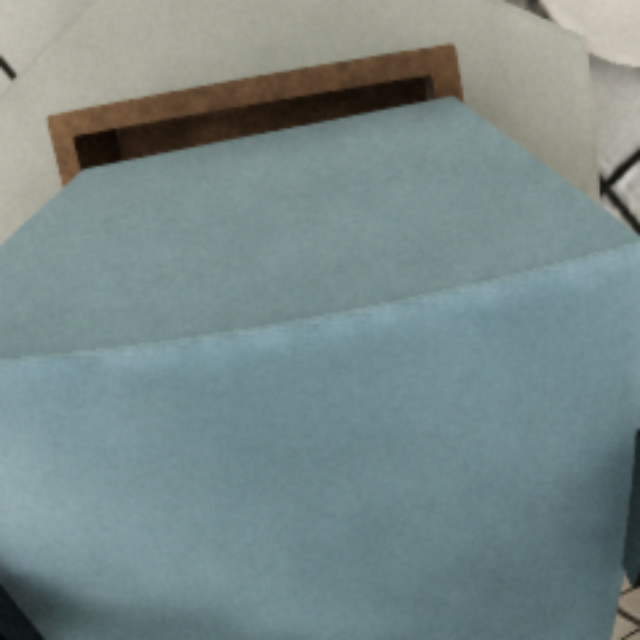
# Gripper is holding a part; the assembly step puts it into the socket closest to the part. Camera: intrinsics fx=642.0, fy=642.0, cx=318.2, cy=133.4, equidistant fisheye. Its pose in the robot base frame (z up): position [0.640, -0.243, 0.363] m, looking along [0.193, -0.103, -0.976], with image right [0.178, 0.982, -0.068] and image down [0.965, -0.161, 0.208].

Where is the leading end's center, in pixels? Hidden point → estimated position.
(302, 302)

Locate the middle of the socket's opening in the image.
(277, 280)

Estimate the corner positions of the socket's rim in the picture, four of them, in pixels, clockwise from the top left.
(70, 136), (433, 74), (471, 400), (159, 429)

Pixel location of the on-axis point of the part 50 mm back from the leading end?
(307, 476)

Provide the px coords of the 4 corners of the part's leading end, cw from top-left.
(82, 168), (455, 94), (490, 403), (182, 457)

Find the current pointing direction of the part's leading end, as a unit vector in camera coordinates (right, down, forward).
[-0.03, -0.22, 0.97]

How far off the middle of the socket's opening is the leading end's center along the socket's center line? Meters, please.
0.006 m

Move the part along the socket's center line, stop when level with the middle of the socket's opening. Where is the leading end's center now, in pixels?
(305, 290)

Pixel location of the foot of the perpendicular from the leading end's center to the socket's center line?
(273, 292)

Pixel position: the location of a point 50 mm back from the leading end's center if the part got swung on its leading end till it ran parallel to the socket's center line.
(268, 470)

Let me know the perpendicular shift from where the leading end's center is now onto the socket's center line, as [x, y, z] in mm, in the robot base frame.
[-3.1, -5.3, 0.0]

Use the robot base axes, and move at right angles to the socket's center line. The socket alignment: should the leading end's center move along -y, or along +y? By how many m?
-y, 0.005 m

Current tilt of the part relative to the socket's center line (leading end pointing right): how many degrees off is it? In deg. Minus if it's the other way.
-6

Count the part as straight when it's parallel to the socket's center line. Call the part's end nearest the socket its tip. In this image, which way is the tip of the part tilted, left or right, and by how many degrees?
Left, 6 degrees

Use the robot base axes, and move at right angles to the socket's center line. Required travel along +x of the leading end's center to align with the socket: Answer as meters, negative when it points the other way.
-0.003

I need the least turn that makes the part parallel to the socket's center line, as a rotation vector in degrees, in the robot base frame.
[6, -2, 0]
